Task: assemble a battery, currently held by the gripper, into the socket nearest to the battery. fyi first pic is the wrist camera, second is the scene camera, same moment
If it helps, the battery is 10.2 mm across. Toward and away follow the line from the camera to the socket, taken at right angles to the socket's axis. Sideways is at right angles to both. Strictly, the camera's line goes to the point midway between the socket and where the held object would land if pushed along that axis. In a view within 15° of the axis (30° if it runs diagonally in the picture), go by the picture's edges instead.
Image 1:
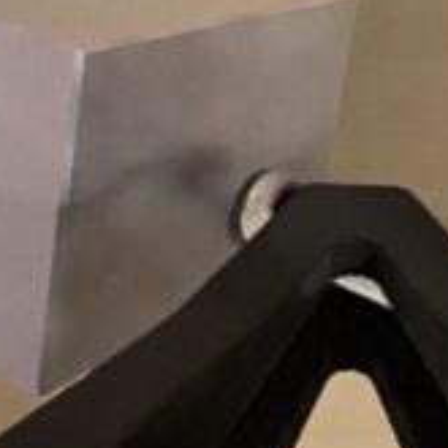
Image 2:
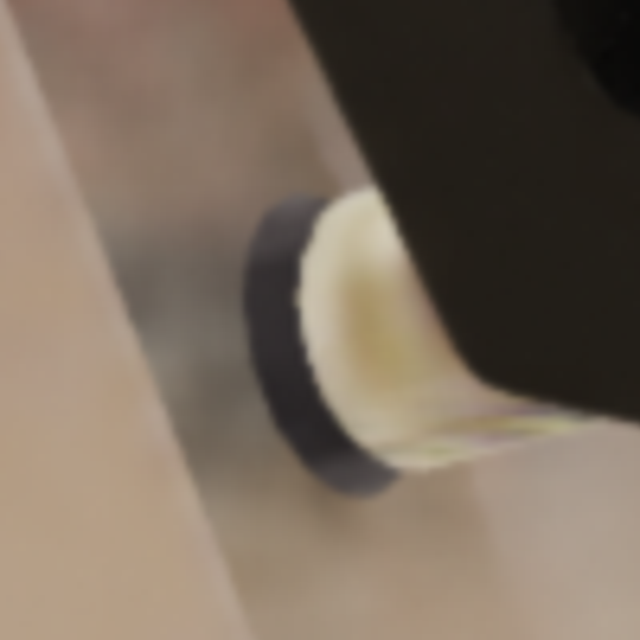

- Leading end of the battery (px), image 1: (256, 203)
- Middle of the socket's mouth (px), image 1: (253, 207)
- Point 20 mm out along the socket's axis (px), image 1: (378, 262)
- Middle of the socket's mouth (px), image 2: (334, 344)
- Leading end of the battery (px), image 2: (350, 341)
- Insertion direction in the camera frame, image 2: [-0.83, 0.25, 0.49]
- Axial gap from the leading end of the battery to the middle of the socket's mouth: 0.0003 m
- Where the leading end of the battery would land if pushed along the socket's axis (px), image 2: (344, 343)
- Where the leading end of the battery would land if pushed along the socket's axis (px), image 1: (254, 202)

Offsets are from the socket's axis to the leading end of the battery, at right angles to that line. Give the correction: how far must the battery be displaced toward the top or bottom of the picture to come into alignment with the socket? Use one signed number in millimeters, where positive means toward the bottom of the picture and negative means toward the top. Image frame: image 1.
+0.7 mm

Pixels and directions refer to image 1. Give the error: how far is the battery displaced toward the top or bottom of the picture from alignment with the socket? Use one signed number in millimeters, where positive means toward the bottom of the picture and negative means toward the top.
-0.7 mm
